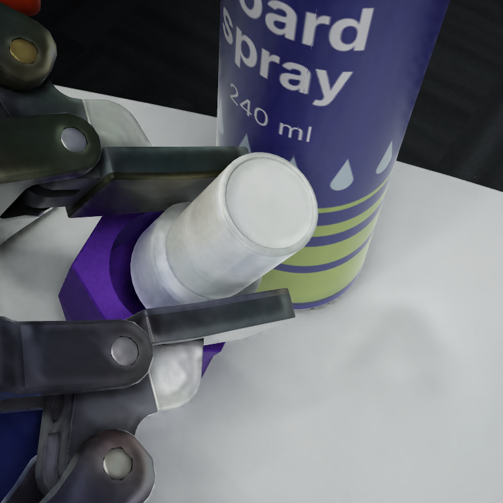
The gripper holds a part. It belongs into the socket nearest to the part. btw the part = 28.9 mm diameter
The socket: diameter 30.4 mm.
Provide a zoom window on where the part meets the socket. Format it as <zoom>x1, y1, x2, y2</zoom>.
<zoom>20, 190, 300, 470</zoom>
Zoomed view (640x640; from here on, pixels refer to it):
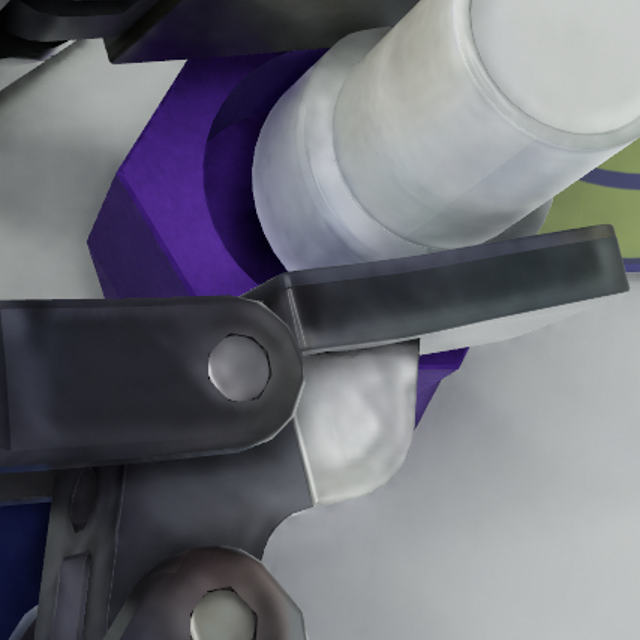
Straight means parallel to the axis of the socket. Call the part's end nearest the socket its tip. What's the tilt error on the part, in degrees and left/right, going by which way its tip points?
5° left
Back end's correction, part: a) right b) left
b
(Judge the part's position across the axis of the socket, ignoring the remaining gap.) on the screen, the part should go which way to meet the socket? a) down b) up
b
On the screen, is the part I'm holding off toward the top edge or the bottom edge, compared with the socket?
bottom
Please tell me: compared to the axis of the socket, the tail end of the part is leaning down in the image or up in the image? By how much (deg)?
1 degree up
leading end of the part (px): (381, 188)
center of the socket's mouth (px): (343, 178)
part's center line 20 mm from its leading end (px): (452, 129)
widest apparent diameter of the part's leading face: 270 px
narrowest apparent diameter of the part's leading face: 241 px
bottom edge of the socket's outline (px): (338, 316)
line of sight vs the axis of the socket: 21 degrees
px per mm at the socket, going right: 9.1
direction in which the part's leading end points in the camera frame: [-0.42, 0.31, 0.86]
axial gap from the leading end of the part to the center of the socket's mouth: 2.6 mm
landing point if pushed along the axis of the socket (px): (375, 195)
